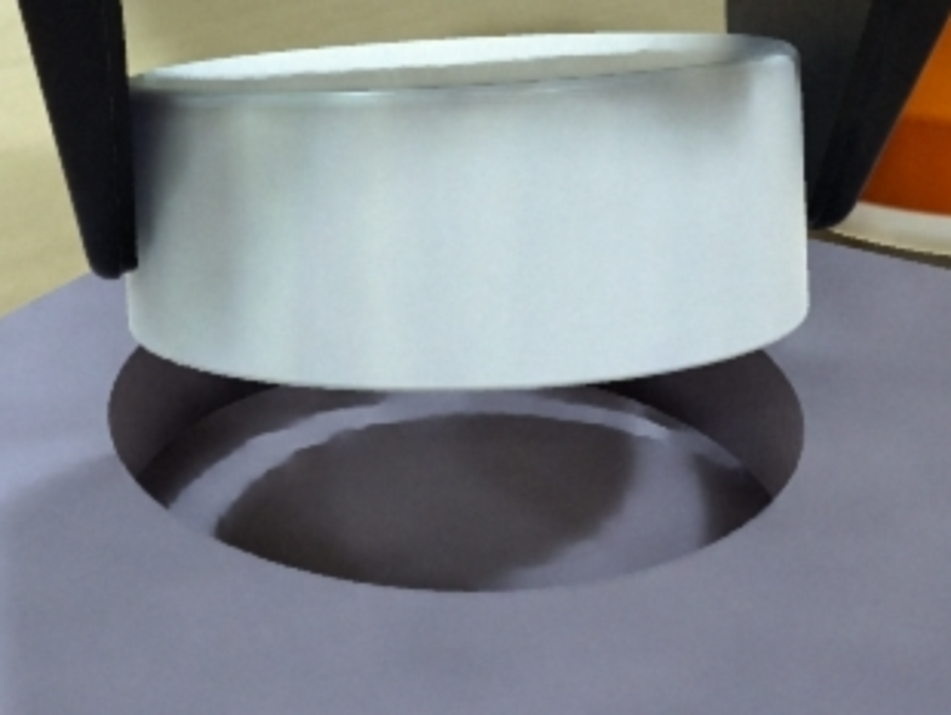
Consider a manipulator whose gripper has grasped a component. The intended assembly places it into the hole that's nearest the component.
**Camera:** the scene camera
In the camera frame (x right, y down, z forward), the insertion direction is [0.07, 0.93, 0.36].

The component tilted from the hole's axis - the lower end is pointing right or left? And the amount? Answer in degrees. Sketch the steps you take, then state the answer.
Lower end at x=455, y=309
10 mm back along its center line: x=449, y=162
If it were straight, that would be at x=455, y=171
The difference has a component of 6.5 px left
At about 15.37 px/mm, that's 6.5 / 15.37 = 0.4 mm
Its back end leans asin(0.4 / 10) = 2° that way, so its lower end points right
Answer: right, 2 degrees
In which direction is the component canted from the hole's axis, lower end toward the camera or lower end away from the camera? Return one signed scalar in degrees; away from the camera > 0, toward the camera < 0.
-14
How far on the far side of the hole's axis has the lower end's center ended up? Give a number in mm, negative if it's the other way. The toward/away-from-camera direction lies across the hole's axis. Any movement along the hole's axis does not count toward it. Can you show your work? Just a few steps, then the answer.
Lower end at x=455, y=309, hole at x=443, y=392
Gap along the axis ≈ 6.5 mm
Pushed straight in, it lands at x=455, y=394
Its miss has a component of 1.2 px toward the camera
Scale that way ≈ 7.03 px/mm
Offset = 1.2 / 7.03 = 0.2 mm
Answer: -0.2
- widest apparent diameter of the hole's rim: 695 px
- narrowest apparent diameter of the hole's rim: 337 px
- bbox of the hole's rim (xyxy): [108, 253, 803, 591]
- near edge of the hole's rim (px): x=442, y=591
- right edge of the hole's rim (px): x=798, y=400
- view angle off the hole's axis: 61 degrees
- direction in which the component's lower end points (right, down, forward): [0.07, 0.99, 0.12]
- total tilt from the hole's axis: 14 degrees
